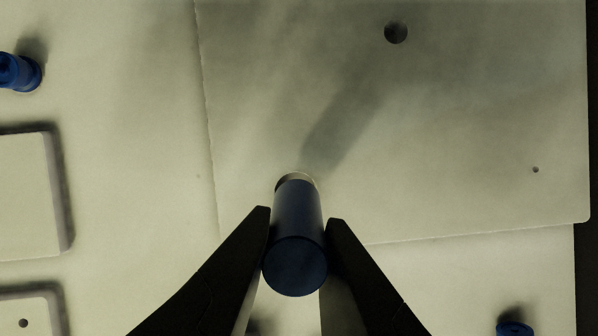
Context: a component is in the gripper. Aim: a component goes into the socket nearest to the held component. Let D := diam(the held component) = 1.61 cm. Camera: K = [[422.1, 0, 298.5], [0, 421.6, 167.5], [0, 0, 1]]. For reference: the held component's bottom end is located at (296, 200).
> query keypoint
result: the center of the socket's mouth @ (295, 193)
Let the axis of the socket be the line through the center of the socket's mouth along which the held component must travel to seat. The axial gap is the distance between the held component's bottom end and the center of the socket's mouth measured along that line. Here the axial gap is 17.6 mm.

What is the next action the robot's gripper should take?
Tilt the component's rear end 3° right and 9° toward the top of the picture, pivoting on its leading end. Then slide it straight in.

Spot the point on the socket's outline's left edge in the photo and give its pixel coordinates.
(274, 193)

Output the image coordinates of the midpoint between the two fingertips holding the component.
(290, 225)

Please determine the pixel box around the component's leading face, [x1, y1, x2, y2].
[273, 178, 320, 222]

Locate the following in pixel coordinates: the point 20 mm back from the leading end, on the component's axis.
(296, 221)

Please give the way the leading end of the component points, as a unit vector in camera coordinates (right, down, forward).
[0.00, -0.25, 0.97]

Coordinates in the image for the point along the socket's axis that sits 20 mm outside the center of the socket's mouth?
(298, 202)

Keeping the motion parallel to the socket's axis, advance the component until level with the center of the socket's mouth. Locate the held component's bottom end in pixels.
(295, 192)
